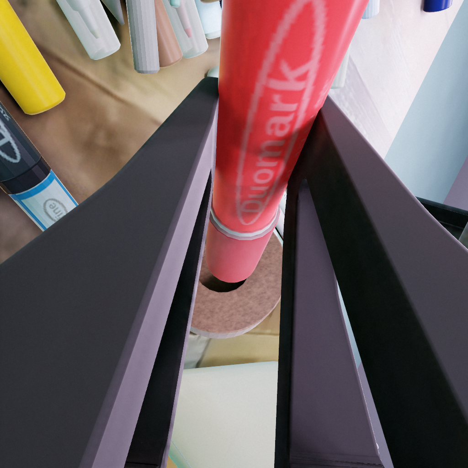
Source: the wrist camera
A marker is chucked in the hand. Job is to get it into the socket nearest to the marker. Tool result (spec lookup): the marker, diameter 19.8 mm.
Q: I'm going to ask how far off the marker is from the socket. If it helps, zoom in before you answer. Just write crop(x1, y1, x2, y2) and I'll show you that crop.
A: crop(130, 130, 360, 360)
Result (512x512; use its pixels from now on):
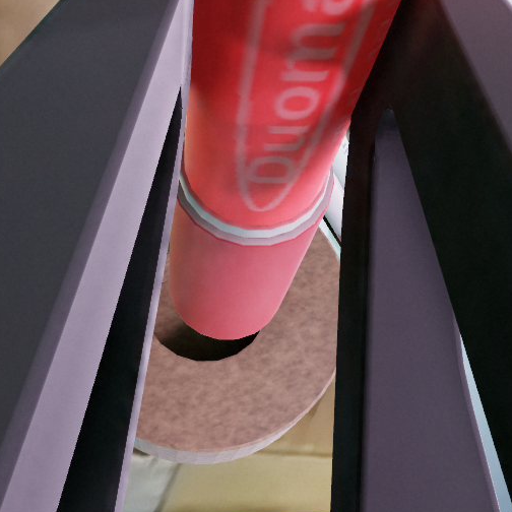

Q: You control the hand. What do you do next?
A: Move the marker 3.2 mm to the left and 2.5 mm away from the viewer. Then slide it straight in.

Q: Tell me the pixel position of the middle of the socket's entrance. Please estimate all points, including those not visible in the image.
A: (205, 299)

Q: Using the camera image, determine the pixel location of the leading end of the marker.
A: (225, 285)

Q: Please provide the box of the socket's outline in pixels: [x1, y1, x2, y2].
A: [143, 242, 267, 361]

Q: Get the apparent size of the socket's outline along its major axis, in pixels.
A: 126 px

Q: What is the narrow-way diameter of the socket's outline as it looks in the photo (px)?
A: 119 px

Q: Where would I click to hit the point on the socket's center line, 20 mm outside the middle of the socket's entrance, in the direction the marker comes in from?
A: (211, 263)

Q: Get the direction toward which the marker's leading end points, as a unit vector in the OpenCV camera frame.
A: [-0.08, 0.39, 0.92]

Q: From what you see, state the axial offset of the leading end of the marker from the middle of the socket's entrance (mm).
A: 17.3 mm

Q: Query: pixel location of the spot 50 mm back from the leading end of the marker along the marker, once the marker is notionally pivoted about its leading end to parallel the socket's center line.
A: (260, 139)

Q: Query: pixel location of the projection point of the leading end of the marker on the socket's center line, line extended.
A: (210, 269)

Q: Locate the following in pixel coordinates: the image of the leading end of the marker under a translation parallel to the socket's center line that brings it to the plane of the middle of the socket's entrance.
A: (219, 314)
